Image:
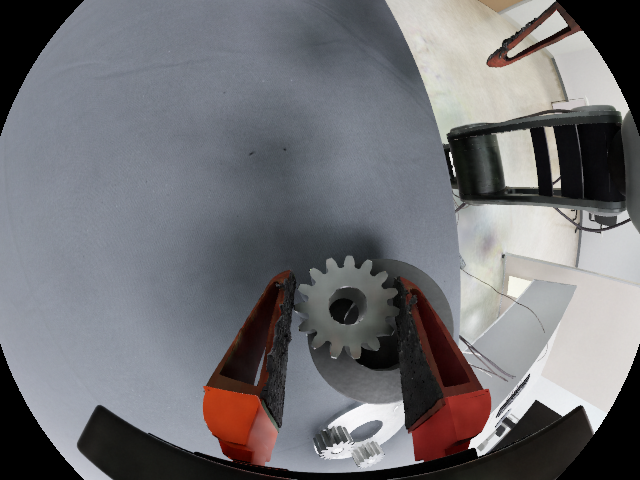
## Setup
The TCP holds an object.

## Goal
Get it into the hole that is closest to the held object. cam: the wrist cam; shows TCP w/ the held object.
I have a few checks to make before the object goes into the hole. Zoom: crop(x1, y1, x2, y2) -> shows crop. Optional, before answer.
crop(190, 170, 440, 420)
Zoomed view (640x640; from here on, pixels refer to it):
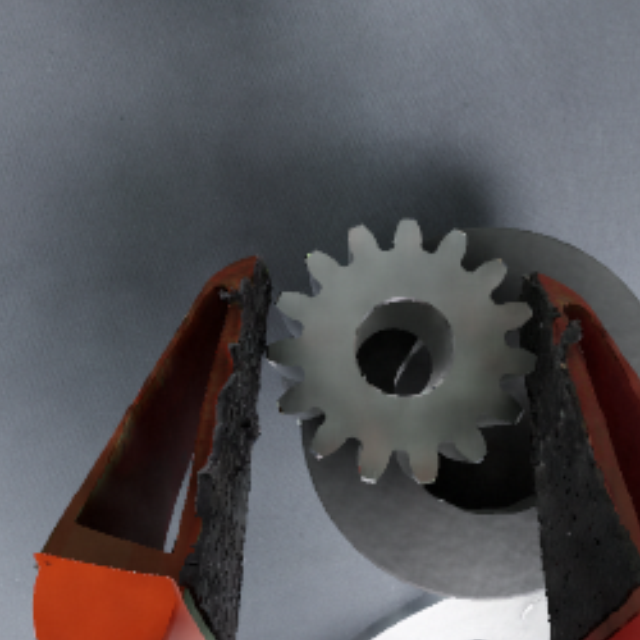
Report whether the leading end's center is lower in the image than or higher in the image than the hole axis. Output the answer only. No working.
Higher
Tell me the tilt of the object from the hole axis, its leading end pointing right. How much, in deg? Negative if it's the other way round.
-2.9
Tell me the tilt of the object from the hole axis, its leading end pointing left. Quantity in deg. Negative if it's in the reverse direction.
2.9
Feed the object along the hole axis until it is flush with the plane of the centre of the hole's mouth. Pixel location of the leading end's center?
[392, 370]
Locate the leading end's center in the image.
[393, 366]
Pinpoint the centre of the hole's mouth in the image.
[499, 408]
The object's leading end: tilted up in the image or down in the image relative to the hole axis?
Up
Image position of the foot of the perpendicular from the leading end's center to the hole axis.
[503, 405]
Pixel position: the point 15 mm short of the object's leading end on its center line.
[399, 356]
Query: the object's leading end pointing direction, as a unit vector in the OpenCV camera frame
[0.03, 0.42, 0.91]
